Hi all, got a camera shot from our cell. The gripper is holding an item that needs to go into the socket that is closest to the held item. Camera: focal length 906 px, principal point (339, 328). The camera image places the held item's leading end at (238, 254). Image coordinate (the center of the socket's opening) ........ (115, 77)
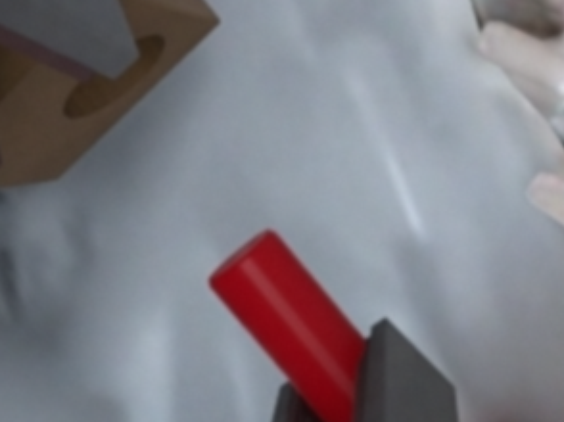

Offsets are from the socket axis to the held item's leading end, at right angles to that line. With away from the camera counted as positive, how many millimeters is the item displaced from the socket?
9 mm
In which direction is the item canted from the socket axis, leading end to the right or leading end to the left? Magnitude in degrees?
1° left
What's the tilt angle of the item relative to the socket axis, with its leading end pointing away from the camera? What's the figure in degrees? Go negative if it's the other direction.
-11
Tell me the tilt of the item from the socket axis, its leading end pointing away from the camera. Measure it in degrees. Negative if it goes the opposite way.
-11
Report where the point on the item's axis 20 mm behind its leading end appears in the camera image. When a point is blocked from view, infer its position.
(311, 341)
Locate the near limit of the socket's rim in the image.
(101, 60)
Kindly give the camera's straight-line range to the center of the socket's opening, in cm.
15.4 cm
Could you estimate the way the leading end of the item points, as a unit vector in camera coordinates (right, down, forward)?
[-0.62, -0.75, -0.24]
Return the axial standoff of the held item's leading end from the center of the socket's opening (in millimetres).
33
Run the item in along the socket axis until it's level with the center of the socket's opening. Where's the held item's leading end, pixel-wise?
(115, 100)
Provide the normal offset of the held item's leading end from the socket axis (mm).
10
